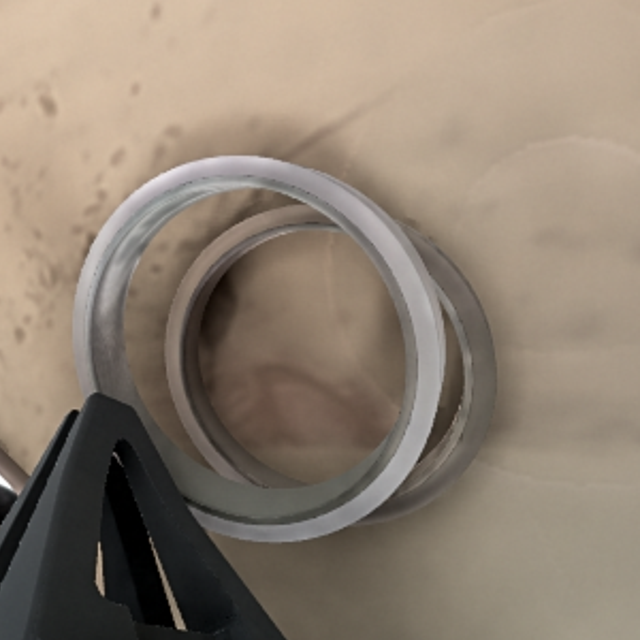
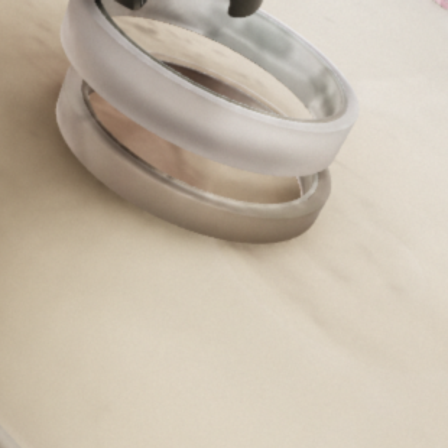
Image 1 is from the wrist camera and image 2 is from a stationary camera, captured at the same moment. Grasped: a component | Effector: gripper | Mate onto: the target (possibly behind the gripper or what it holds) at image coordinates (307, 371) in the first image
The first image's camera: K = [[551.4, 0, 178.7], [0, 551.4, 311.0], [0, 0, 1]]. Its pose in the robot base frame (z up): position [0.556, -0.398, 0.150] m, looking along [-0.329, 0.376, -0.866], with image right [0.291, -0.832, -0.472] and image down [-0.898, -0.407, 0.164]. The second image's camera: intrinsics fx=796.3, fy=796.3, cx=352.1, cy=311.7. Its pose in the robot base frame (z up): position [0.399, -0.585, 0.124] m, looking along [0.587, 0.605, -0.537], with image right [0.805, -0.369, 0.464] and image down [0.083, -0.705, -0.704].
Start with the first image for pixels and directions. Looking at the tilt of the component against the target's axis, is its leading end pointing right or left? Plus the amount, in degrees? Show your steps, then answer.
Leading end at (250,343)
10 mm back along its center line: (235,351)
If it were straight, that would be at (236,351)
The difference has a component of 0.1 px left
At about 3.78 px/mm, that's 0.1 / 3.78 = 0.0 mm
Its tail end leans asin(0.0 / 10) = 0° that way
Answer: 0 degrees
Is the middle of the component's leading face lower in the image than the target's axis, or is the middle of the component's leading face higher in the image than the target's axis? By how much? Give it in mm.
7.2 mm higher
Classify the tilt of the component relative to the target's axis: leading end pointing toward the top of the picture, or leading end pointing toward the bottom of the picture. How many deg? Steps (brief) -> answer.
Leading end at (250,343)
10 mm back along its center line: (235,351)
If it were straight, that would be at (236,351)
The difference has a component of 0.5 px toward the top of the picture
At about 3.91 px/mm, that's 0.5 / 3.91 = 0.1 mm
Its tail end leans asin(0.1 / 10) = 1° that way, so its leading end points toward the bottom of the picture
Answer: 1 degree down
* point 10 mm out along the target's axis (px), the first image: (296,381)
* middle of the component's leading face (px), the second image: (208,86)
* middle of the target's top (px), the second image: (207,127)
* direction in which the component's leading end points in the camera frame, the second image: [-0.47, 0.71, 0.53]
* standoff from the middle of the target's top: 5.8 mm
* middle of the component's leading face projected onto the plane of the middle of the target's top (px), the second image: (201,102)
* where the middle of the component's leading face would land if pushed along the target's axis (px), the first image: (258,338)
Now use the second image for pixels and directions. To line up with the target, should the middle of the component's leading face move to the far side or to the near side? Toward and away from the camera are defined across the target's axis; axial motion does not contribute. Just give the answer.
near side
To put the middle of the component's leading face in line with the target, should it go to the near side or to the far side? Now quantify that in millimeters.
14.9 mm to the near side
